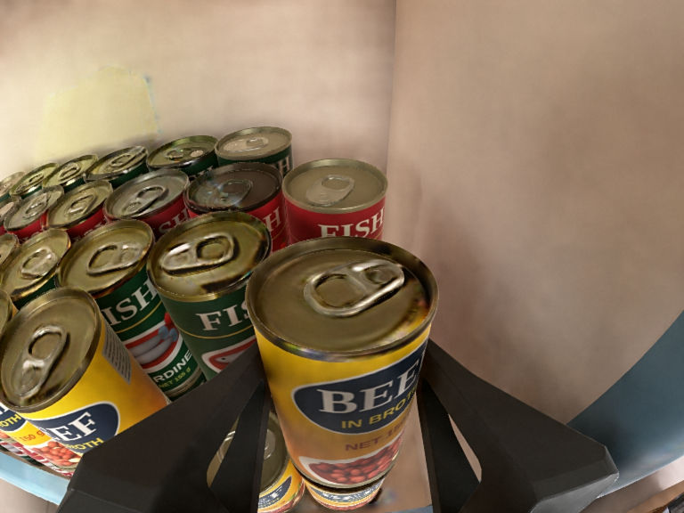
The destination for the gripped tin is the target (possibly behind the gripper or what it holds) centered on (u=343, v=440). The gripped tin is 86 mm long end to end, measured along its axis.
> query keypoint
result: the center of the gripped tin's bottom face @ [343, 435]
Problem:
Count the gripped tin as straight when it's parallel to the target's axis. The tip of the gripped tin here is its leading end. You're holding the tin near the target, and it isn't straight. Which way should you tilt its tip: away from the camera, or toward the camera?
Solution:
away
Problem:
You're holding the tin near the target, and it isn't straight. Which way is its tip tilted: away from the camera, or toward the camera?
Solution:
toward
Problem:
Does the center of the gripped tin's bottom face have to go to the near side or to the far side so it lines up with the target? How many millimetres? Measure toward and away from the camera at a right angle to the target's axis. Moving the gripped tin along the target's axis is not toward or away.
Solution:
Far side, 0.2 mm
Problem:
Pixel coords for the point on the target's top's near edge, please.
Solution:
[343, 494]
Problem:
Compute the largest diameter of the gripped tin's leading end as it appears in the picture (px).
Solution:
117 px
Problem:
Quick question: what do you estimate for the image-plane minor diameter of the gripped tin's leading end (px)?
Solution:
98 px
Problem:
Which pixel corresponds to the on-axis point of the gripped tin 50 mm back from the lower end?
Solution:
[342, 367]
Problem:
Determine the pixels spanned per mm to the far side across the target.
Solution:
1.9
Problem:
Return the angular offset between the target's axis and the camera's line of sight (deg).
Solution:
18 degrees
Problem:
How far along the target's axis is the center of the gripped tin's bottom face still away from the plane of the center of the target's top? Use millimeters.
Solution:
8.3 mm
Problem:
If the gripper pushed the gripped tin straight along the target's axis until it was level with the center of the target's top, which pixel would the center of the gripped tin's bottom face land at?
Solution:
[343, 440]
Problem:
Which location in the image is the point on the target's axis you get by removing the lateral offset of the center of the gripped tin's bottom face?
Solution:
[343, 434]
